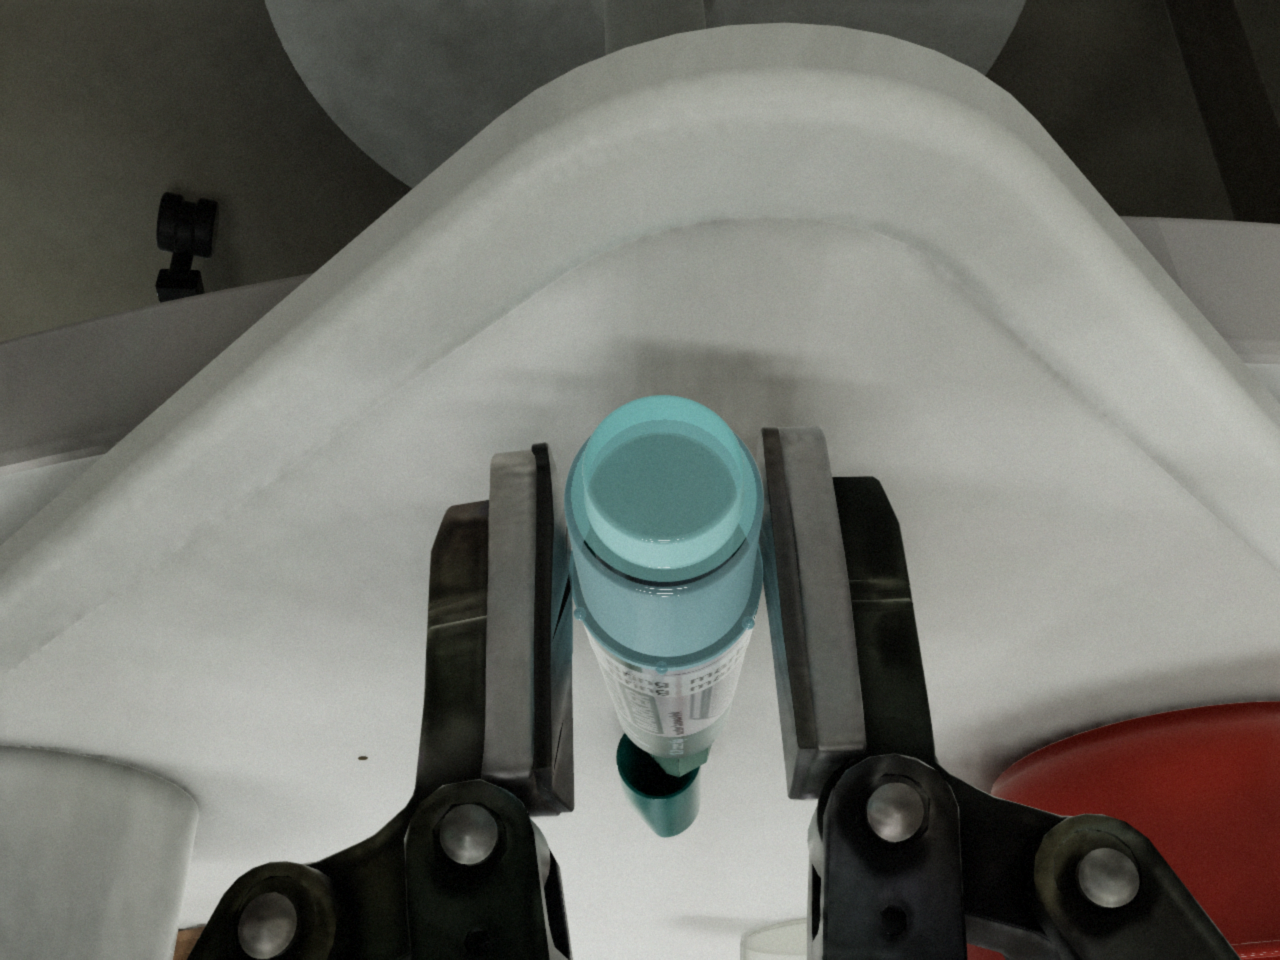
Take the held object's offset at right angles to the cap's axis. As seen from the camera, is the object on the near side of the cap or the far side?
near

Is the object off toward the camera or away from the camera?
toward the camera

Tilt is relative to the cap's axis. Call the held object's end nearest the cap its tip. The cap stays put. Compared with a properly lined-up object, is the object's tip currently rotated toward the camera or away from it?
The tip is rotated 8.6° away from the camera.

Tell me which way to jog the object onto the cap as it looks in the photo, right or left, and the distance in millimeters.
Left, 3.5 millimeters
